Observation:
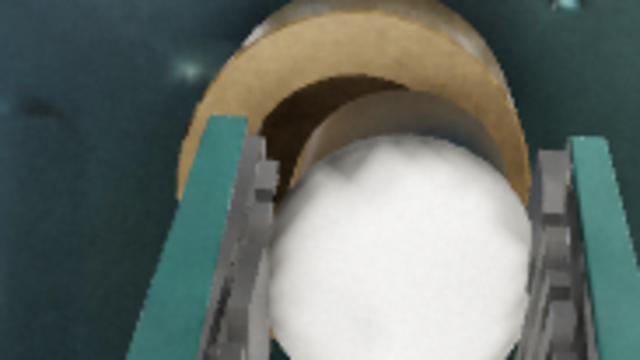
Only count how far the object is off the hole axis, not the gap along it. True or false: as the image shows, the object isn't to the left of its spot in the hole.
True
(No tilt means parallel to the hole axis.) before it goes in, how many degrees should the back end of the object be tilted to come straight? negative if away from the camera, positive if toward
+3°
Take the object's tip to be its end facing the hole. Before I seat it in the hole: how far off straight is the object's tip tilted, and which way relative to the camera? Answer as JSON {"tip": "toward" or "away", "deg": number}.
{"tip": "toward", "deg": 3}
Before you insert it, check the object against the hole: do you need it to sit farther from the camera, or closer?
Farther
